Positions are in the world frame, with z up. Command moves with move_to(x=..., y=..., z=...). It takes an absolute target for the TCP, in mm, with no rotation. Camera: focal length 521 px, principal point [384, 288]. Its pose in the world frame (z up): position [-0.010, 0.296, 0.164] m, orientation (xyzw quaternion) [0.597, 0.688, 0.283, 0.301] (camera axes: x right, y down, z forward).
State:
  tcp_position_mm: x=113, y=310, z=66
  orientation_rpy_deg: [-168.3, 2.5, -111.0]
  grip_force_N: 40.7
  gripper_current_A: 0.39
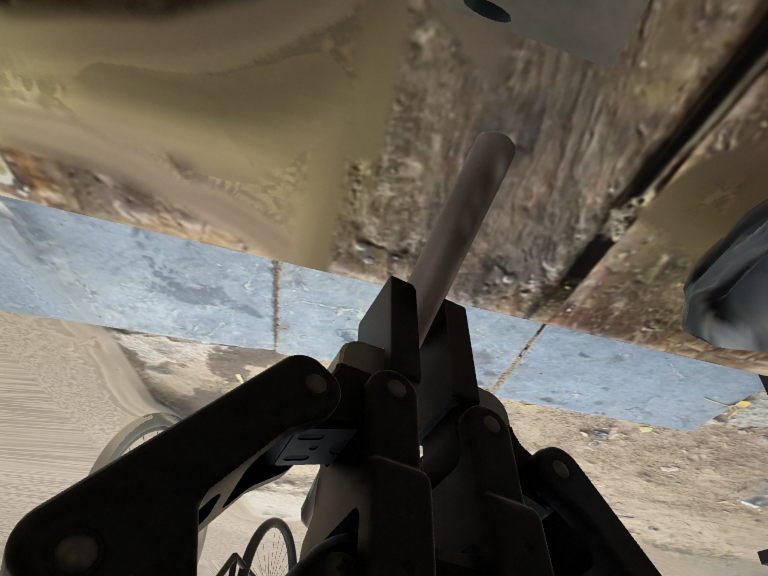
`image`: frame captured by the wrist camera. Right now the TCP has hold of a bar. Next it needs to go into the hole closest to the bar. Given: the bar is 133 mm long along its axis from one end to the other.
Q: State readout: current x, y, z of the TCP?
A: x=113, y=310, z=66
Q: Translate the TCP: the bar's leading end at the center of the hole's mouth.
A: move_to(x=85, y=299, z=55)
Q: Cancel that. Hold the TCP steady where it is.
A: move_to(x=113, y=310, z=66)
